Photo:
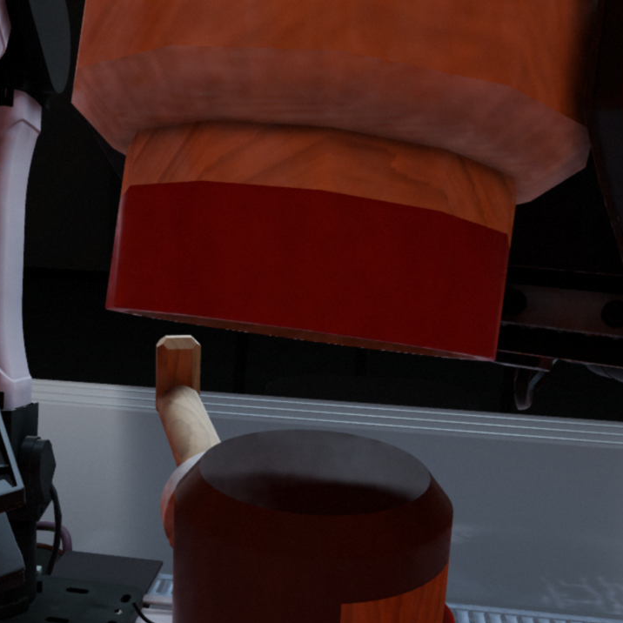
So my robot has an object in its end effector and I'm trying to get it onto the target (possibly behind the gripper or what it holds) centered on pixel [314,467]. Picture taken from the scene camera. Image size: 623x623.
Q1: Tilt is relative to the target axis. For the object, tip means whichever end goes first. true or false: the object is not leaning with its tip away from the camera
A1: true

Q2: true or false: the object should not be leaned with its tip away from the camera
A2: false

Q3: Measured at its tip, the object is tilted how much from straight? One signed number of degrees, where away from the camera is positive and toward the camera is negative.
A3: -14.9°

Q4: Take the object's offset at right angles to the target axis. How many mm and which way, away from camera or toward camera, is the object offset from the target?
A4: 11.9 mm toward the camera.

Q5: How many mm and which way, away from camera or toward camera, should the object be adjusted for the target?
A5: 11.9 mm away from the camera.

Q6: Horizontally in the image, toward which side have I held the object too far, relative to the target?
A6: The left.

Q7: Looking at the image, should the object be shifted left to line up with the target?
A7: No

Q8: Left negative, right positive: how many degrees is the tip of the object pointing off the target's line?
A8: -4.8°

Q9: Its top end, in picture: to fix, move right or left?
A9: left

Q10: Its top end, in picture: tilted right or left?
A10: right
